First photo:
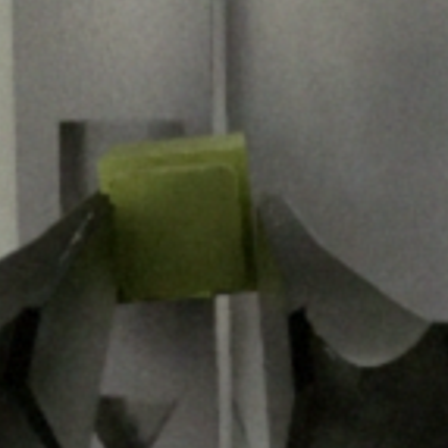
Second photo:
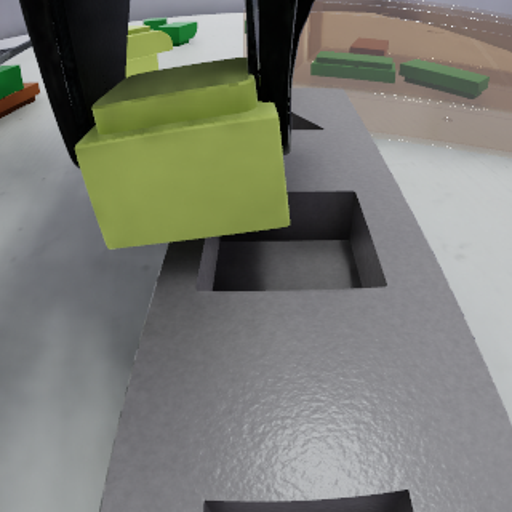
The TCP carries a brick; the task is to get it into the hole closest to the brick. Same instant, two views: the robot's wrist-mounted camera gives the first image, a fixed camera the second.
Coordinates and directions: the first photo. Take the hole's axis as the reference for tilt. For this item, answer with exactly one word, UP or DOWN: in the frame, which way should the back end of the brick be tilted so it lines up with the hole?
UP
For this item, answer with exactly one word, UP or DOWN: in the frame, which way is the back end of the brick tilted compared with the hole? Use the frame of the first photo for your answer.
DOWN
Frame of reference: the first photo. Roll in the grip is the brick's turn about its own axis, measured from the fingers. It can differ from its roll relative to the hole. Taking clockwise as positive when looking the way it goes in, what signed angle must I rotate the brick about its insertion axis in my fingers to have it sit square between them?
5°
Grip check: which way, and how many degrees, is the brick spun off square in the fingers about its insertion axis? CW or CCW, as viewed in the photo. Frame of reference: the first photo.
CCW 5°
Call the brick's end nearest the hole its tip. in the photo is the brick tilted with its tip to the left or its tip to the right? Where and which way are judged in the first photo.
left
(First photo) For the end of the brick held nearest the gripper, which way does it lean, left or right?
right
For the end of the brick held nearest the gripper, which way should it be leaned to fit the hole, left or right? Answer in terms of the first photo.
left
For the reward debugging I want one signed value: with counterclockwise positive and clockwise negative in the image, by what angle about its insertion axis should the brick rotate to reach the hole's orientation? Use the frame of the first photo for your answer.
-4°
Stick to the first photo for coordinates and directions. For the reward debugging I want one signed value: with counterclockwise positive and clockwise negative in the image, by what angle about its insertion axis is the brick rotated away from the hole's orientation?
4°
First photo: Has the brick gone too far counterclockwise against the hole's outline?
Yes
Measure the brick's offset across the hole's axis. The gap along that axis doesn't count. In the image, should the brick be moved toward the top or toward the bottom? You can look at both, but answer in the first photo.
Top
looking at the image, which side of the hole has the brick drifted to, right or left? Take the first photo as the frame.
right
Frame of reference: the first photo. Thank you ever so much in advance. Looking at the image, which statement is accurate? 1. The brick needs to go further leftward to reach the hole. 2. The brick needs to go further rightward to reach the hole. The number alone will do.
1
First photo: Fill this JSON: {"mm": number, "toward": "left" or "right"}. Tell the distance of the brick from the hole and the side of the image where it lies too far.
{"mm": 17.2, "toward": "right"}
